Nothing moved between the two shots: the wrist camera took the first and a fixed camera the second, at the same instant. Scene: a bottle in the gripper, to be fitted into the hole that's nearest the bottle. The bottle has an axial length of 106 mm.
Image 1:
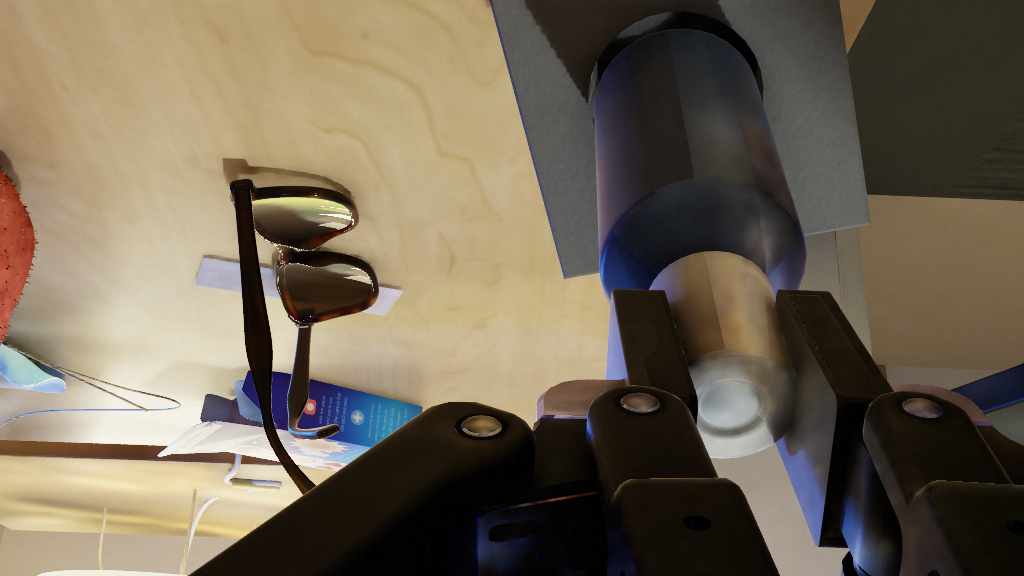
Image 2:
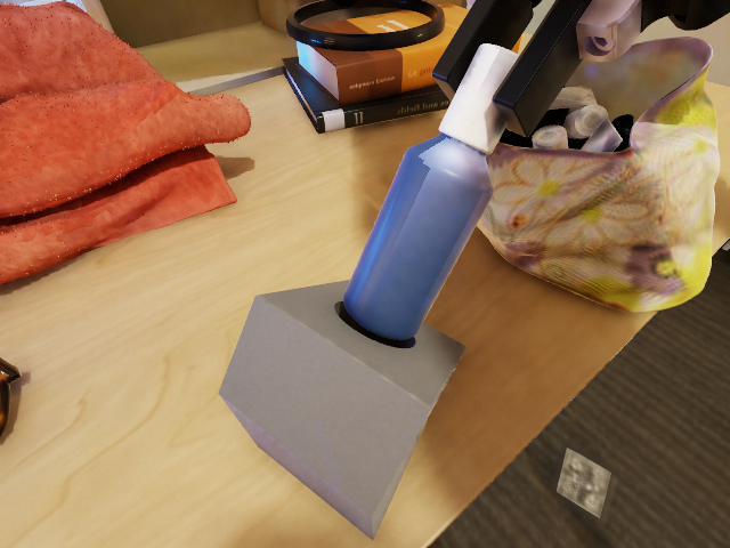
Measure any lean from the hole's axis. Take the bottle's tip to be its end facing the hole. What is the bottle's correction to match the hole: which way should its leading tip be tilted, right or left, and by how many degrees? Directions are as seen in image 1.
Right, 6 degrees
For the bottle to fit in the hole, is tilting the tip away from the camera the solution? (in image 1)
Yes
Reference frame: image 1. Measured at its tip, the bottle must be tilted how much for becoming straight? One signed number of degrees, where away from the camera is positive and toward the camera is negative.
+8°
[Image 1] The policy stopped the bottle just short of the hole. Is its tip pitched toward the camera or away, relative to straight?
Its tip is pitched toward the camera.
